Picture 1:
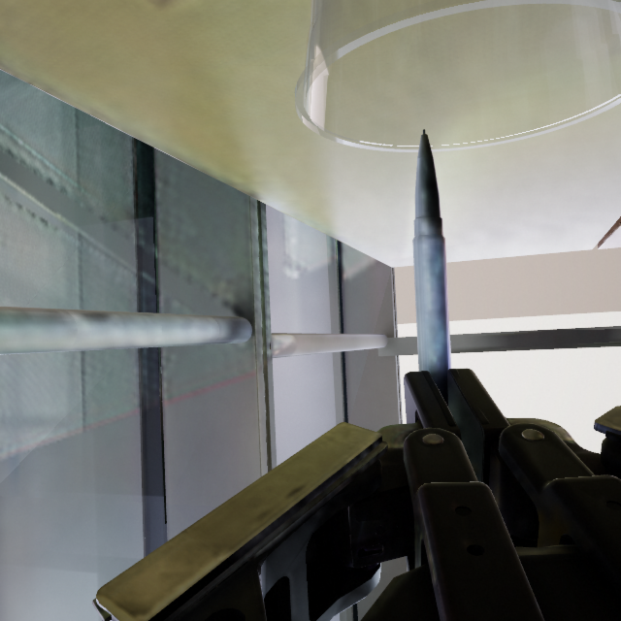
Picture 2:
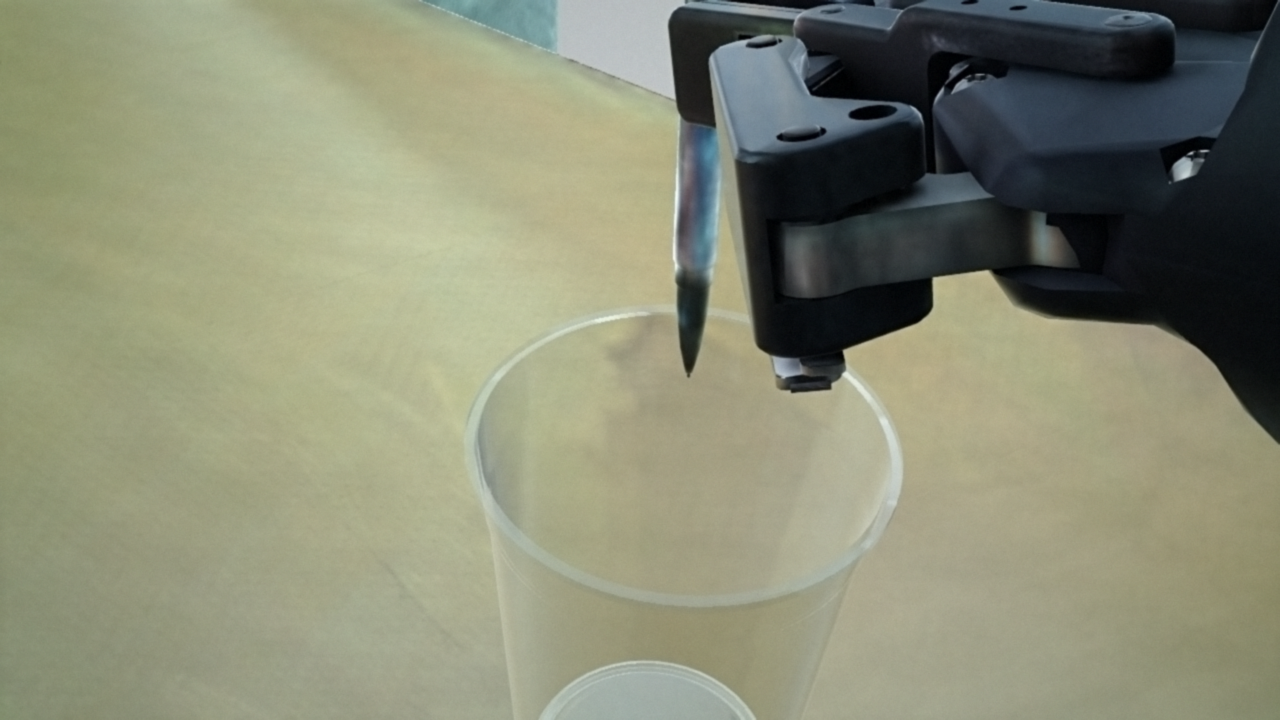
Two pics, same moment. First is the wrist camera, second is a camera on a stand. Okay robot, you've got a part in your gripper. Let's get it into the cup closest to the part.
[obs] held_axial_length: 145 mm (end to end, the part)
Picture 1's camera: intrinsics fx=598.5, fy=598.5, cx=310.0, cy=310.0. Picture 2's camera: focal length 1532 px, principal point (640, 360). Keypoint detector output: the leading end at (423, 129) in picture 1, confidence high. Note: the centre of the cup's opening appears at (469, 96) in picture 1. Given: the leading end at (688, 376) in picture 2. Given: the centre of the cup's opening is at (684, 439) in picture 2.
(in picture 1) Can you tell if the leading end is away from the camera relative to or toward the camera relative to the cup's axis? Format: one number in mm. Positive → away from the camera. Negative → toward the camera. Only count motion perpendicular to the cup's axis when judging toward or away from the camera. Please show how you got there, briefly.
Picture 1: leading end at (423, 129), cup at (469, 96)
Picture 2: leading end at (688, 376), cup at (684, 439)
Let g be the gap along the axis, d the offset away from picture 1's camera, and s the offset to the right in picture 1
s ≈ -12.5 mm
In picture 1 it looks 6.9 mm out along the axis: 0.93 g + 0.36 d + 0.01 s = 6.9
In picture 2 it looks -0.5 mm across the axis (right is positive): -0.84 d - 0.55 s = -0.5
Solving: g = 4.2 mm, d = 8.8 mm
Answer: 8.8
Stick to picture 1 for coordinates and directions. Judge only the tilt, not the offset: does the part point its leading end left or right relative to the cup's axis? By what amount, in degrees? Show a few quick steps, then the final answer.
Leading end at (423, 129)
50 mm back along its center line: (431, 309)
If it were straight, that would be at (435, 308)
The difference has a component of 3.7 px left
At about 3.69 px/mm, that's 3.7 / 3.69 = 1.0 mm
Its tail end leans asin(1.0 / 50) = 1° that way, so its leading end points right
Answer: Right, 1°
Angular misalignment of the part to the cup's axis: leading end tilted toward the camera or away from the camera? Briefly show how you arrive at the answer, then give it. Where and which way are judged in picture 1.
If it were straight, the part would be seen about 71° from end-on
It's seen about 74° from end-on
Its tail end leans 74 - 71 = 3° away from the camera, so its leading end points toward the camera
Answer: Toward
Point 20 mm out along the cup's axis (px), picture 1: (474, 172)
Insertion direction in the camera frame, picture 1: [-0.05, -1.00, 0.05]
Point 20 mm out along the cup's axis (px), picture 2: (692, 366)
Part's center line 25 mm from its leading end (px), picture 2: (694, 280)
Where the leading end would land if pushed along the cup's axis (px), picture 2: (687, 391)
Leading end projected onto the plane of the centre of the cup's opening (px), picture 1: (423, 115)
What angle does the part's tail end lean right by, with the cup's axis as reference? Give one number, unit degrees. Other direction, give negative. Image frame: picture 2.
-2
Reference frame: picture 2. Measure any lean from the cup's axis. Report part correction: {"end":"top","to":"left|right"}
{"end":"top","to":"right"}
